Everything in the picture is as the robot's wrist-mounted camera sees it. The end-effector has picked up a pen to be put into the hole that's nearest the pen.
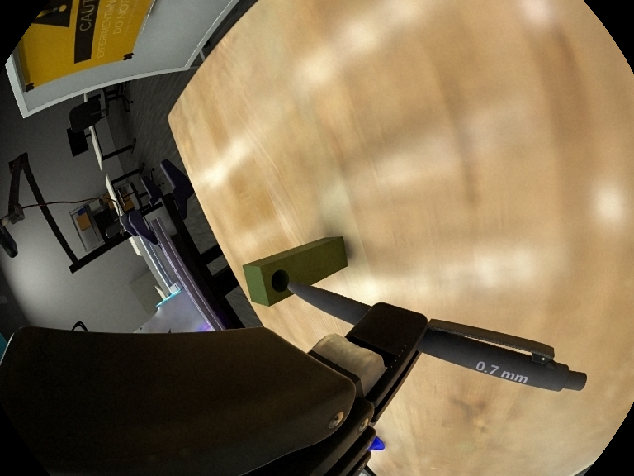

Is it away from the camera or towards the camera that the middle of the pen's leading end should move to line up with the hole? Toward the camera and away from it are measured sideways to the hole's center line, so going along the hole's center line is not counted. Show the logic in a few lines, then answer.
Leading end at (290, 285), hole at (280, 280)
Gap along the axis ≈ 12.5 mm
Pushed straight in, it lands at (275, 283)
Its miss has a component of 4.7 px towards the camera
Scale that way ≈ 1.37 px/mm
Offset = 4.7 / 1.37 = 3.4 mm
Final answer: Away

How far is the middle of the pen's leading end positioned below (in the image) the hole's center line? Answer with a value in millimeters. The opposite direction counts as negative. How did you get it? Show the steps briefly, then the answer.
Leading end at (290, 285), hole at (280, 280)
Gap along the axis ≈ 12.5 mm
Pushed straight in, it lands at (275, 283)
Its miss has a component of 3.0 px down in the image
Scale that way ≈ 1.75 px/mm
Offset = 3.0 / 1.75 = 1.7 mm
Final answer: 1.7

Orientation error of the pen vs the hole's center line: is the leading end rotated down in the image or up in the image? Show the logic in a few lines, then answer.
Leading end at (290, 285)
50 mm back along its center line: (371, 318)
If it were straight, that would be at (374, 295)
The difference has a component of 22.9 px down in the image
At about 2.5 px/mm, that's 22.9 / 2.5 = 9.2 mm
Its rear end leans asin(9.2 / 50) = 11° that way, so its leading end points up in the image
Final answer: Up
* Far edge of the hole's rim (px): (289, 282)
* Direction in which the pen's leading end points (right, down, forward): [-0.72, -0.14, 0.68]
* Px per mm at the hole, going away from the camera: 1.4
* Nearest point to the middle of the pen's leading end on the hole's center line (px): (295, 282)
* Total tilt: 11°
